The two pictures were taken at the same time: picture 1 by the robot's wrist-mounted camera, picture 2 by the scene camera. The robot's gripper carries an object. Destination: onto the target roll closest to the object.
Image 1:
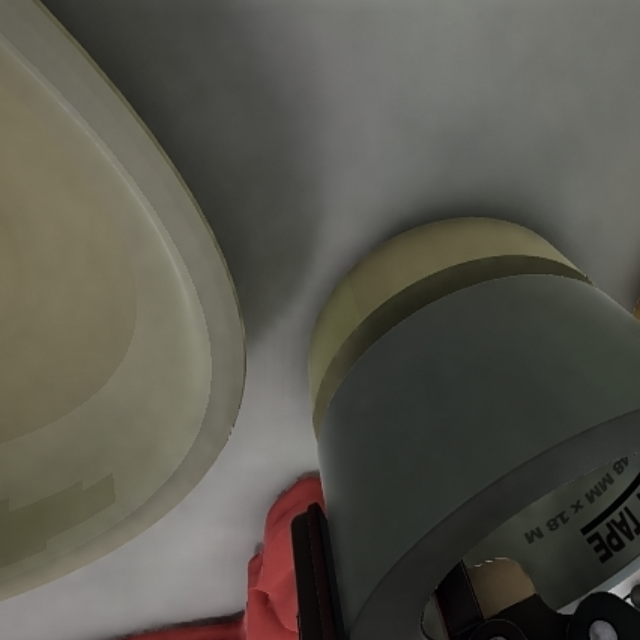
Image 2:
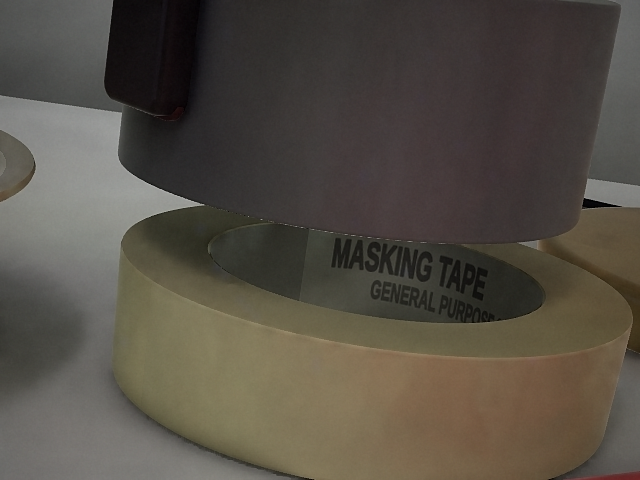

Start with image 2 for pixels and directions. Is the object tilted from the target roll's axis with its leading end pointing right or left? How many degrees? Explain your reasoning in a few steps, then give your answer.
Leading end at x=348, y=180
30 mm back along its center line: x=368, y=47
If it were straight, that would be at x=367, y=47
The difference has a component of 0.8 px right
At about 4.57 px/mm, that's 0.8 / 4.57 = 0.2 mm
Its back end leans asin(0.2 / 30) = 0° that way
Answer: 0°
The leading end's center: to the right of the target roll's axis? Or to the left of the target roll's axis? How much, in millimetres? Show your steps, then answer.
Leading end at x=348, y=180, target roll at x=376, y=264
Gap along the axis ≈ 17.3 mm
Pushed straight on, it lands at x=338, y=254
Its miss has a component of 39.0 px left
Scale that way ≈ 4.42 px/mm
Offset = 39.0 / 4.42 = 8.8 mm
Answer: Left, 8.8 mm
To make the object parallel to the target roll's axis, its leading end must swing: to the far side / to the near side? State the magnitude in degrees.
0°
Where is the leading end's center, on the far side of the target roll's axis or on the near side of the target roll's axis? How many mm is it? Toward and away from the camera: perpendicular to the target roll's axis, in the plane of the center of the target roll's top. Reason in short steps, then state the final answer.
Image 2: leading end at x=348, y=180, target roll at x=376, y=264
Image 1: leading end at x=493, y=420, target roll at x=483, y=401
Let g be the gap along the axis, d the offset away from image 2's camera, and s the offset to the right in image 2
s ≈ -8.8 mm
In image 2 it looks 17.8 mm out along the axis: 0.97 g + 0.26 d = 17.8
In image 1 it looks -0.3 mm across the axis (right is positive): 0.89 d + 0.46 s = -0.3
Solving: g = 17.2 mm, d = 4.2 mm
Answer: Far side, 4.2 mm
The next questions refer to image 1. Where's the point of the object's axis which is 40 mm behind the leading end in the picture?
x=557, y=532
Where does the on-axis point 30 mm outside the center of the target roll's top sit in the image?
x=519, y=464
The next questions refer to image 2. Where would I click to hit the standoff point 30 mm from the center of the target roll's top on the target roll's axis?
x=395, y=133
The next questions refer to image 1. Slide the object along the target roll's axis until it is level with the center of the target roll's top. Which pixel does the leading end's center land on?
x=473, y=385
